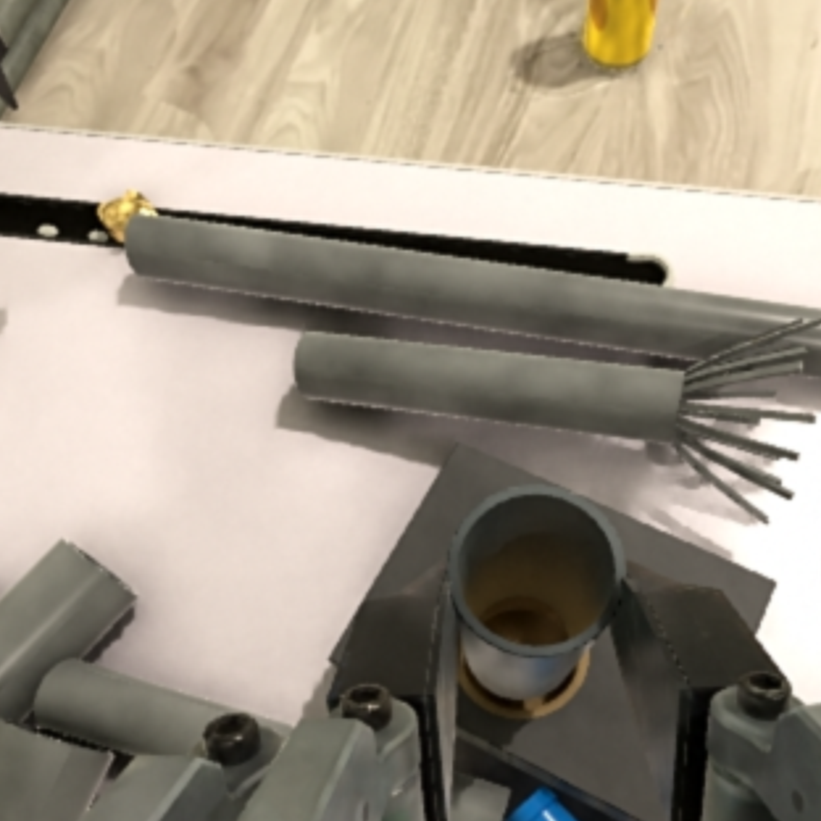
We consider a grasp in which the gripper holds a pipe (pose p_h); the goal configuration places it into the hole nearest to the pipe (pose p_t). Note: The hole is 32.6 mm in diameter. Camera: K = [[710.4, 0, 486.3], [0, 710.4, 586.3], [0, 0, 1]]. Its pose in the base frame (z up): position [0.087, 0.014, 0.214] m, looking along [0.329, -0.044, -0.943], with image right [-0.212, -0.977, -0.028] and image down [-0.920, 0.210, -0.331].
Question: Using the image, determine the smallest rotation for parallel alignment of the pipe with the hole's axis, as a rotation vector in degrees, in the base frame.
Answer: [0, 5, 0]
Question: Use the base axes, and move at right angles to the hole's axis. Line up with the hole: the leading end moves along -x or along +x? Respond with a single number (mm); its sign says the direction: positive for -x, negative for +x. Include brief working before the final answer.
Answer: Move right ≈ 0.1 mm, along [-0.21, -0.98, 0.00]
Move toward the bottom of the picture ≈ -0.3 mm, along [-0.98, 0.21, 0.00]
x: 0.1 × -0.21 + -0.3 × -0.98 = 0.3 mm
=> -0.3
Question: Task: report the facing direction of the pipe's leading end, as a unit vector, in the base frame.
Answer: [0.09, 0.00, -1.00]
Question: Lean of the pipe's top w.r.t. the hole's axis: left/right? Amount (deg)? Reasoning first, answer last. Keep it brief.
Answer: Leading end at (520, 643)
50 mm back along its center line: (529, 600)
If it were straight, that would be at (524, 578)
The difference has a component of 4.7 px right
At about 5.16 px/mm, that's 4.7 / 5.16 = 0.9 mm
Its top leans asin(0.9 / 50) = 1° that way, so its leading end points left
=> Right, 1°
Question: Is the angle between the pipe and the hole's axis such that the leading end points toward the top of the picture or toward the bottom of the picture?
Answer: Up
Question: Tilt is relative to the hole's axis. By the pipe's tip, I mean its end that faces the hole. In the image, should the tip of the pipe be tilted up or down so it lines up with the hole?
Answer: down
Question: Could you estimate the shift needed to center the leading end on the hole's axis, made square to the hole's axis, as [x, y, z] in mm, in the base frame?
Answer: [0.3, -0.2, 0.0]
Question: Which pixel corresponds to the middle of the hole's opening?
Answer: (520, 649)
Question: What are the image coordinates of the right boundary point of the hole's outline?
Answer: (580, 649)
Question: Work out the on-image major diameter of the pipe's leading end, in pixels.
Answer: 112 px
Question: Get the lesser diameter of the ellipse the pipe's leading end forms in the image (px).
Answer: 109 px
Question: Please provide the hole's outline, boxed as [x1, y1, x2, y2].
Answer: [460, 592, 580, 710]
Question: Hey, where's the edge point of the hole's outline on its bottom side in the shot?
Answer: (521, 710)
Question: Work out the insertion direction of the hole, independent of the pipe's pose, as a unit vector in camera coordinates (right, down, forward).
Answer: [0.03, 0.33, 0.94]
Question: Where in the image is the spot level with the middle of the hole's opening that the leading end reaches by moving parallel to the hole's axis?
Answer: (519, 650)
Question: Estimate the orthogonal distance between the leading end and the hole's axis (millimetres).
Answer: 0.3 mm
